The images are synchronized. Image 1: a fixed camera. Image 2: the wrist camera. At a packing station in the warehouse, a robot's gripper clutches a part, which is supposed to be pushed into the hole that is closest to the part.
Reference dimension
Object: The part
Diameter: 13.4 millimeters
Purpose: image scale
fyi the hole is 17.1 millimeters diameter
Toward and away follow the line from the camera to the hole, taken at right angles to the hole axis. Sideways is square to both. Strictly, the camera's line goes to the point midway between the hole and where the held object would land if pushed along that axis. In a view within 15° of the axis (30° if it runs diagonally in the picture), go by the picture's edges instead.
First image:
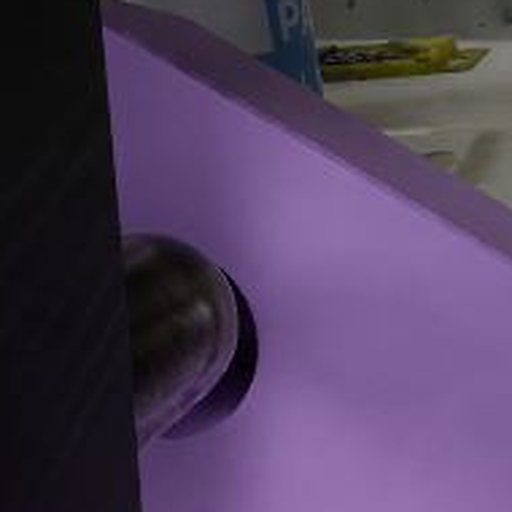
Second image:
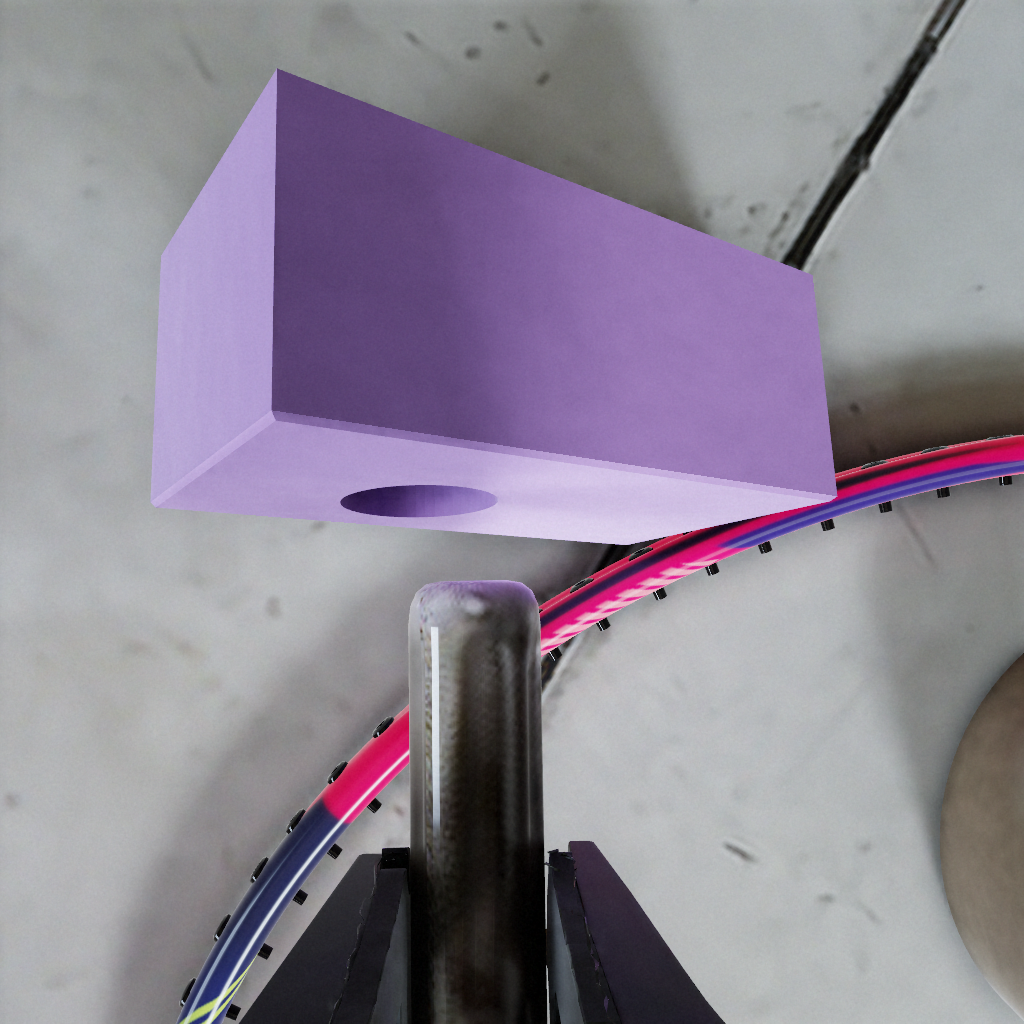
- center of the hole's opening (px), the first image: [162, 342]
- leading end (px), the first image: [168, 307]
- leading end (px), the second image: [474, 580]
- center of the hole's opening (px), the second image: [420, 502]
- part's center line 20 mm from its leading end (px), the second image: [476, 780]
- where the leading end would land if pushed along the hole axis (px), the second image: [471, 492]
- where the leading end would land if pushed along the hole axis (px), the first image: [220, 288]

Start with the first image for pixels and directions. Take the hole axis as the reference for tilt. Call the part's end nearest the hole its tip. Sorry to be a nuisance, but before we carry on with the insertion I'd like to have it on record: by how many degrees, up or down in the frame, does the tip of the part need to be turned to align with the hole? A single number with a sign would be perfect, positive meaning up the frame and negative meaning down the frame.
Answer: -6°

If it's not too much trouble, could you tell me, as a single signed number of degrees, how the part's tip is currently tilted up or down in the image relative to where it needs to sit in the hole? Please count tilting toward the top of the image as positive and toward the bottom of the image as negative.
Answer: +6°

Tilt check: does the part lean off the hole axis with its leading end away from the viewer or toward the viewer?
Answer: toward

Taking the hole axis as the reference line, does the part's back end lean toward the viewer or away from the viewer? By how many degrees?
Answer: away, 3°

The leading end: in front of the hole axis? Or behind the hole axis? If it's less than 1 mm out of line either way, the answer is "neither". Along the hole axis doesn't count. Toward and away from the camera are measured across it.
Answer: in front

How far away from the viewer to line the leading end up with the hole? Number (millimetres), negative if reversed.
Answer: 6.8
